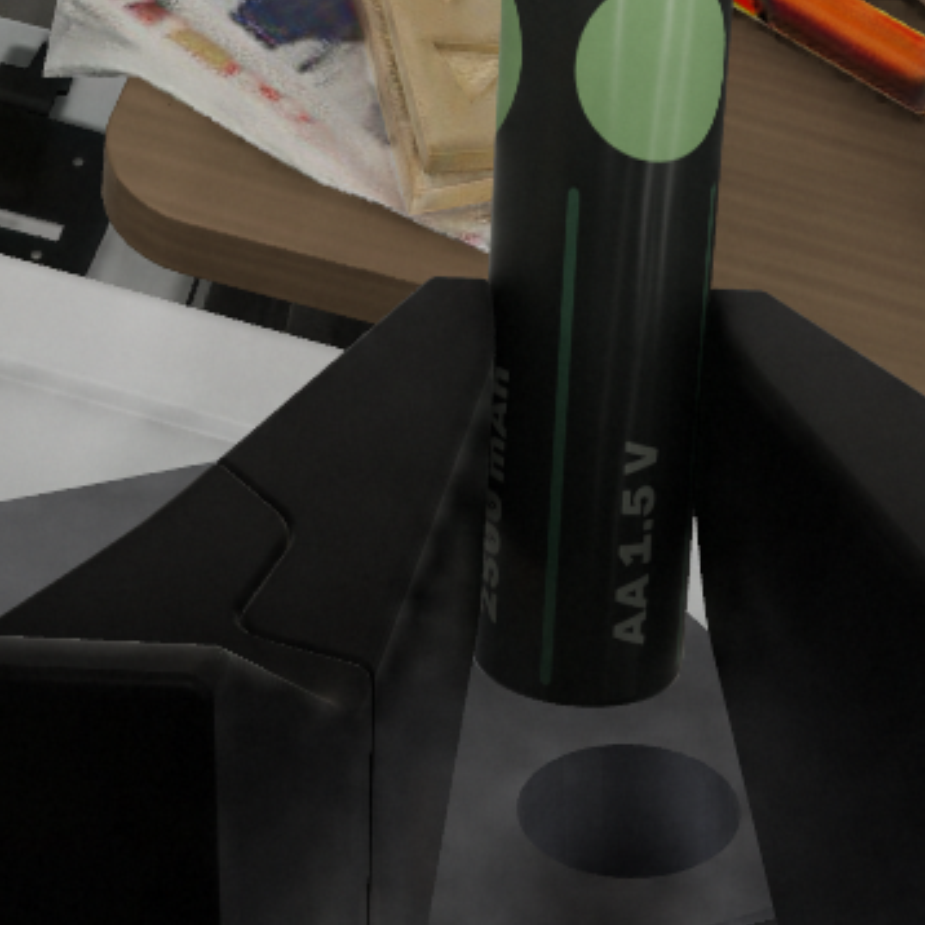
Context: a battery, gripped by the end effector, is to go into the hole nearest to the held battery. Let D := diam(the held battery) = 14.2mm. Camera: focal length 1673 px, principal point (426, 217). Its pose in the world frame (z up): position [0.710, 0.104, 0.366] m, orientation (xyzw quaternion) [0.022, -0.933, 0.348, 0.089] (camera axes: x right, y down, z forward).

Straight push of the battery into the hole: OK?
No. Tilt the battery's tail end 5° left and 4° closer to the camera, pivoting on its leading end. Shift the battery 3 mm right and 2 mm closer to the camera. Then push it straight in.
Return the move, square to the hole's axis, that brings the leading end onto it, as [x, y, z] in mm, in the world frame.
[-2.7, 1.7, 1.8]
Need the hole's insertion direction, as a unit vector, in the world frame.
[-0.19, 0.56, -0.80]
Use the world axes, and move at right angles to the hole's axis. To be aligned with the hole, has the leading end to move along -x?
Yes
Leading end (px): (575, 663)
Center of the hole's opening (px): (627, 806)
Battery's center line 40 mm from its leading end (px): (611, 69)
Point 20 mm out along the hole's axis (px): (620, 535)
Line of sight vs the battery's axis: 64°
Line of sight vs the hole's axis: 55°
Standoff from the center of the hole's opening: 10 mm
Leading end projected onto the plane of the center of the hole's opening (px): (579, 790)
